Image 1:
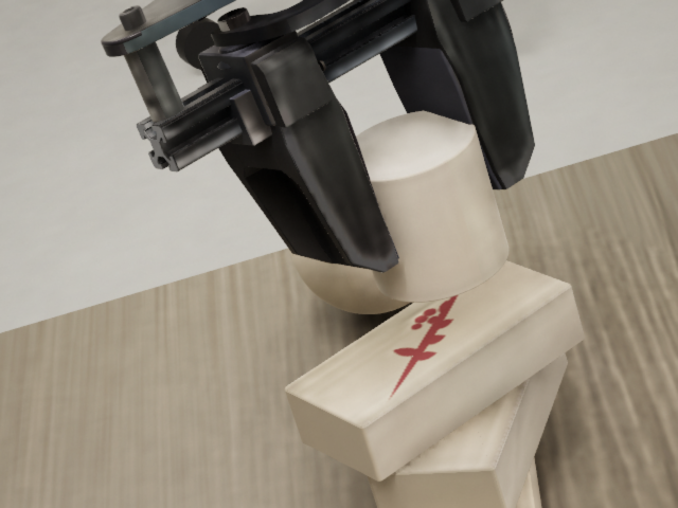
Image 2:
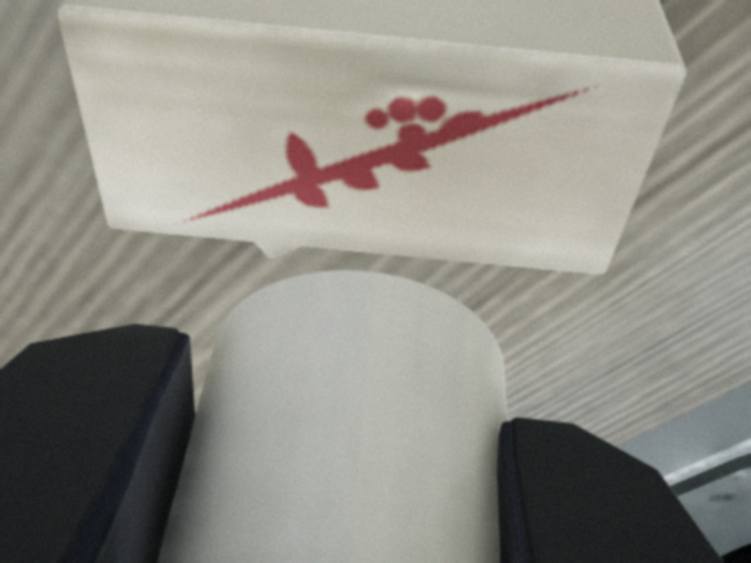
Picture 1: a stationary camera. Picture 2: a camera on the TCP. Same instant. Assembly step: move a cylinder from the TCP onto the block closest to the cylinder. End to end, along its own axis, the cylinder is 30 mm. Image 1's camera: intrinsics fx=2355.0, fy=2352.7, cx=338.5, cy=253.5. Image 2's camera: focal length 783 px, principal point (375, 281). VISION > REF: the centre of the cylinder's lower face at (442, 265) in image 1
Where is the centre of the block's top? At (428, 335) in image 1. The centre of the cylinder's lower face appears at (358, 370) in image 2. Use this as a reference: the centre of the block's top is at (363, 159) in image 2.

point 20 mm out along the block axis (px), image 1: (404, 258)
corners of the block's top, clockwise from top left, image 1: (281, 387), (488, 251), (573, 283), (361, 427)
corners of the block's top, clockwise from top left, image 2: (51, 5), (692, 67), (606, 278), (106, 230)
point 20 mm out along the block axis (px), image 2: (346, 292)
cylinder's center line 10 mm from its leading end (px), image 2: (349, 456)
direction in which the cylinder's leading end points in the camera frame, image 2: [0.06, -0.71, 0.70]
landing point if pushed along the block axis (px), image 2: (372, 234)
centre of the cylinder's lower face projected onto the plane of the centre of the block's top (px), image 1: (465, 344)
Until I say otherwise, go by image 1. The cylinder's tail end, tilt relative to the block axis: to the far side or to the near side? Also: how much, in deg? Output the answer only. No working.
0.4° to the far side
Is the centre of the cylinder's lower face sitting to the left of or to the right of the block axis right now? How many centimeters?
0.72 cm right
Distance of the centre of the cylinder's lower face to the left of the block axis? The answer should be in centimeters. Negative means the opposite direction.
-0.72
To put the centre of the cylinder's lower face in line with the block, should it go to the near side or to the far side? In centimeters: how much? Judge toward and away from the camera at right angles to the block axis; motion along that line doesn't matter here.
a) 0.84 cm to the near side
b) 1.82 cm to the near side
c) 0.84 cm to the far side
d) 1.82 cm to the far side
c
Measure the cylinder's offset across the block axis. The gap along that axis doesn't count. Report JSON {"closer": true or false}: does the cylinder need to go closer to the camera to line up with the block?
{"closer": false}
